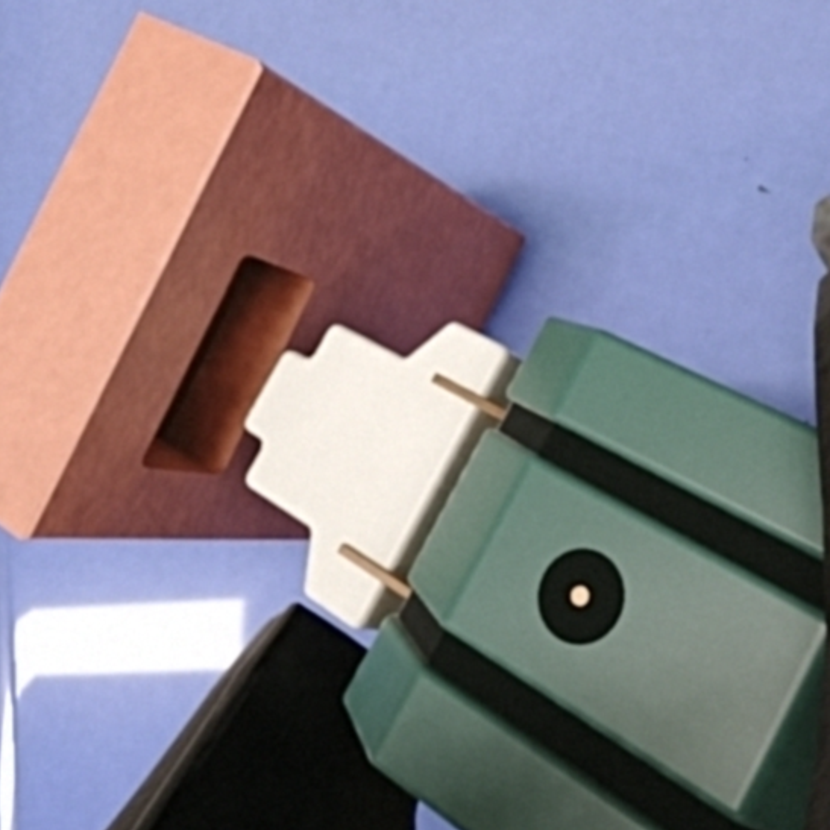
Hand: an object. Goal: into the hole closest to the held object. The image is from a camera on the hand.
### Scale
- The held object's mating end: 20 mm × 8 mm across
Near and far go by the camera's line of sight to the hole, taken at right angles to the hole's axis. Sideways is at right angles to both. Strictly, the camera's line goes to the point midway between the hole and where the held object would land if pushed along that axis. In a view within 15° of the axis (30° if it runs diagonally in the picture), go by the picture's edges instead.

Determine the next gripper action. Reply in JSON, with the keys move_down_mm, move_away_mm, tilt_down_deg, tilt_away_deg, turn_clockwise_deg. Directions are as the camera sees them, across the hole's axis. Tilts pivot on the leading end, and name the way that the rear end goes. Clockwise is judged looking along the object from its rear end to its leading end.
{"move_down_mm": 0.3, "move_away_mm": -2.5, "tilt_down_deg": -1, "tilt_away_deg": 5, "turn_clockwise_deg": -5}
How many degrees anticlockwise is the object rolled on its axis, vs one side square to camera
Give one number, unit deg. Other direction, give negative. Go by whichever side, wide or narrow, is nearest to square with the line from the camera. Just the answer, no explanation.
6.0
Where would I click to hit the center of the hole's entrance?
[232, 368]
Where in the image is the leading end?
[284, 394]
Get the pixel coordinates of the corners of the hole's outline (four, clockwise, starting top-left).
[244, 252], [316, 280], [222, 474], [138, 467]
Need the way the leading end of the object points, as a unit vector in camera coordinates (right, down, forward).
[-0.82, -0.36, 0.45]
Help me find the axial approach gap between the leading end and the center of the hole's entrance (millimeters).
6 mm
